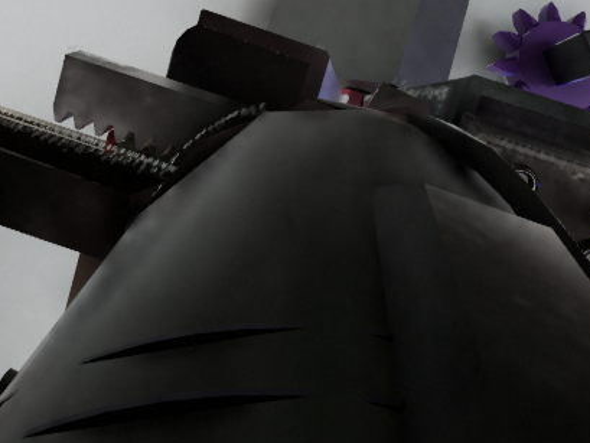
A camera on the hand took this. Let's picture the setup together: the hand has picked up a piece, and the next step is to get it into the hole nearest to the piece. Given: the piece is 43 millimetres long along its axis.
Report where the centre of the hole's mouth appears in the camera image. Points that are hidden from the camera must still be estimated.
x=363, y=94
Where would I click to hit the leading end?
x=355, y=92
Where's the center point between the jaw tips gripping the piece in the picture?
x=349, y=109
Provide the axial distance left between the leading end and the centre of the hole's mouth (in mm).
1.7
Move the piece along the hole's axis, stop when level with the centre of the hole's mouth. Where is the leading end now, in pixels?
x=356, y=87
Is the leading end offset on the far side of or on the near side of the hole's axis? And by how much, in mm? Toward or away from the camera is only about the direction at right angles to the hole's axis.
Can't tell exactly from this view: somewhere between 12.0 mm to the near side and 2.0 mm to the near side. I'd look again from closer, or from another side.
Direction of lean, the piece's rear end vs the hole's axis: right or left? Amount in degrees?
1 degree right
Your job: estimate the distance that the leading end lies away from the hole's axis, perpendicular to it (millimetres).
6.5
